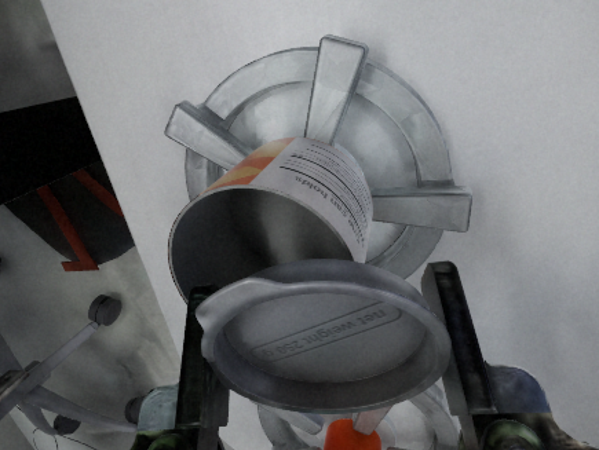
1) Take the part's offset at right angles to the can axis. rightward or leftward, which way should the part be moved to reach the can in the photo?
leftward

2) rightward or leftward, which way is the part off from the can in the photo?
rightward

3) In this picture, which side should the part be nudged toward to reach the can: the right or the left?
It should be nudged toward the left.

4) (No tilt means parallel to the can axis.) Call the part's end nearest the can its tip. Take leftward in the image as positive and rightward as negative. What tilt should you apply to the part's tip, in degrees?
-16.1°

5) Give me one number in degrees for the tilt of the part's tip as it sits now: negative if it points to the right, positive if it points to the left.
+16.1°

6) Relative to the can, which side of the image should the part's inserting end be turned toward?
Right

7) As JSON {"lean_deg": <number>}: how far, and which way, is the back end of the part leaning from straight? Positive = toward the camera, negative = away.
{"lean_deg": -9.8}
